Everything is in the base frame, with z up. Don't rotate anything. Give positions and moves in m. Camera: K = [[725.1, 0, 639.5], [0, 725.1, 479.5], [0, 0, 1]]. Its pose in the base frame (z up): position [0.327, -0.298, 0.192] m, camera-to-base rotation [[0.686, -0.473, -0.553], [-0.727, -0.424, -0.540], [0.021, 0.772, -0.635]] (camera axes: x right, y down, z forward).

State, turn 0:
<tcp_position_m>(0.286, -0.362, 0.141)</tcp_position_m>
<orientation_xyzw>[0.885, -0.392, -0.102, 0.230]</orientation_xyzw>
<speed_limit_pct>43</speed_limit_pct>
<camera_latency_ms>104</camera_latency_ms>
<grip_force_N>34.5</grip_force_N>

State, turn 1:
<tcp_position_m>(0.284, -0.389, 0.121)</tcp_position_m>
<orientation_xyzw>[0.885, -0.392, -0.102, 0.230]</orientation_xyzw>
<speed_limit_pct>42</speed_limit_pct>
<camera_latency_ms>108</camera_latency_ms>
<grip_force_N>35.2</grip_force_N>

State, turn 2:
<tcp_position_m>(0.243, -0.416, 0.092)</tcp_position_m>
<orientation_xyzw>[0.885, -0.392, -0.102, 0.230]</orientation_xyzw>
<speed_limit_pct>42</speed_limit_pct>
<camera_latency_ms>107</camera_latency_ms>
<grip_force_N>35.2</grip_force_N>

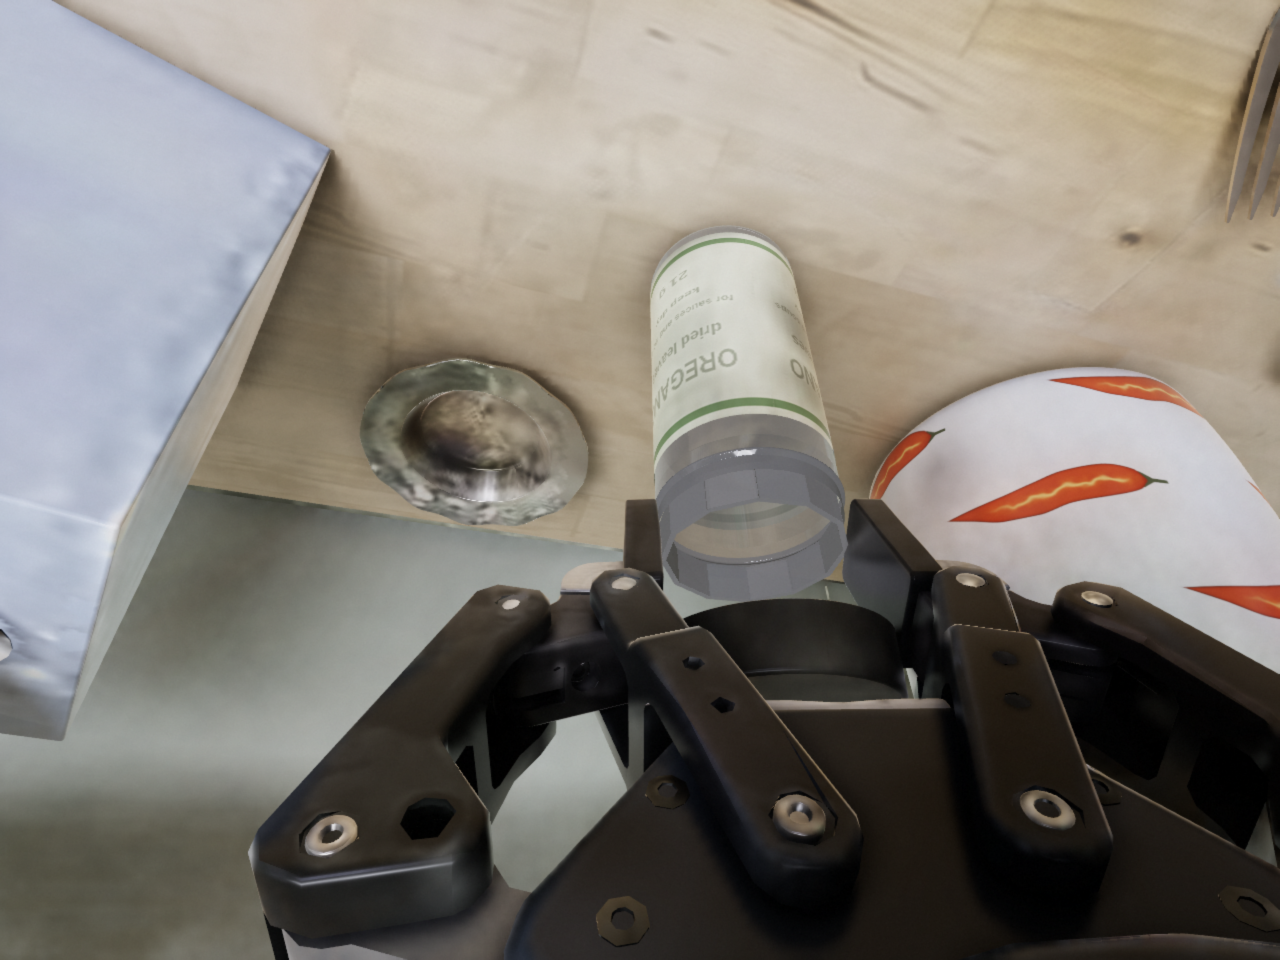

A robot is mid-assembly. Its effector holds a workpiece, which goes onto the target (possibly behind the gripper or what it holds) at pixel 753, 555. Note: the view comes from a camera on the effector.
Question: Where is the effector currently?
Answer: (0.243, -0.416, 0.092)

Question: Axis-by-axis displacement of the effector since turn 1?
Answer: (-0.041, -0.027, -0.029)

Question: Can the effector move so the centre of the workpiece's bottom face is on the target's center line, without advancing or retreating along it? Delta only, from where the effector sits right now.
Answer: (-0.004, -0.004, 0.000)

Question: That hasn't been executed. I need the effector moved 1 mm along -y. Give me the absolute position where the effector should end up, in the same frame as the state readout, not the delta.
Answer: (0.243, -0.417, 0.092)
